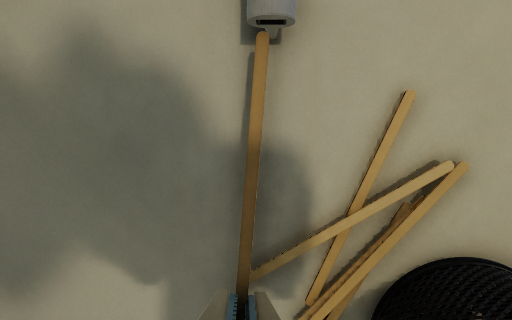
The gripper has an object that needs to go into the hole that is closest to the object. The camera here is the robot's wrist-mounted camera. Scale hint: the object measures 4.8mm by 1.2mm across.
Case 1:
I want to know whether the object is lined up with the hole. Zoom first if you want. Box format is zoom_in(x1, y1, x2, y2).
zoom_in(240, 0, 350, 110)
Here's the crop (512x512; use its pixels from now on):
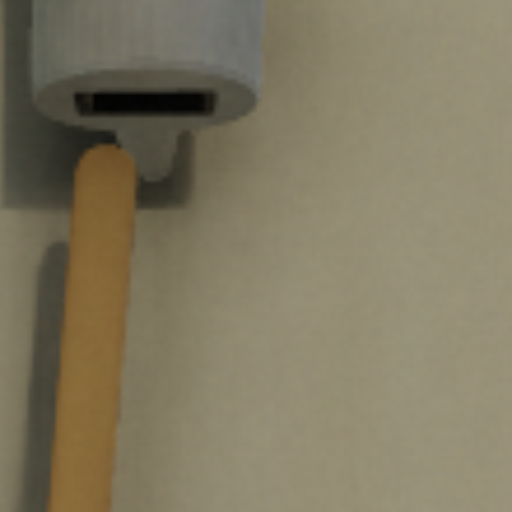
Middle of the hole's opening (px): (145, 103)
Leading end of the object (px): (109, 147)
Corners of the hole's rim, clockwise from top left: (85, 93), (204, 92), (203, 112), (89, 113)
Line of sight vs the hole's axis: 75°
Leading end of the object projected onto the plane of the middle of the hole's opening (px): (109, 105)
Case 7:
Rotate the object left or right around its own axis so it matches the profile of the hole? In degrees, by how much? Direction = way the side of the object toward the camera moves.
Hard to tell from this view: somewhere between 20° left and 15° right. A closer look or another angle would help.
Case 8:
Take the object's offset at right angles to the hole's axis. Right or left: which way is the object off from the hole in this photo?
It's off to the left.
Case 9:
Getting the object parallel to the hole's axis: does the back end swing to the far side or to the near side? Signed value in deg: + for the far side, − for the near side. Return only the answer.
4
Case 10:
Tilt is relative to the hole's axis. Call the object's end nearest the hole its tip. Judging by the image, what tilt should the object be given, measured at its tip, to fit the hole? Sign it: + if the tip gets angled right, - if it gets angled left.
-4°
